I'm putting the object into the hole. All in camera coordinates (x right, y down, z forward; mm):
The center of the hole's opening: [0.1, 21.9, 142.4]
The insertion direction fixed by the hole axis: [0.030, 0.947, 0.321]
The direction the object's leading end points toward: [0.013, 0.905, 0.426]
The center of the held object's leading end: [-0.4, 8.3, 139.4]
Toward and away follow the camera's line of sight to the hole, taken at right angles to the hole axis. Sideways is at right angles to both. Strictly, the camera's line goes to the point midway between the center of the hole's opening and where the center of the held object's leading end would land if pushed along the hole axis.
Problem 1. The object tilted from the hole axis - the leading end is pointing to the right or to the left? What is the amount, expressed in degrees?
Left, 1°
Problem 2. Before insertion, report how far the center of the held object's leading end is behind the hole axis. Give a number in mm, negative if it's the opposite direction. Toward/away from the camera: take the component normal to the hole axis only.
1.5
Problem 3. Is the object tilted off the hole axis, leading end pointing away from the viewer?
Yes
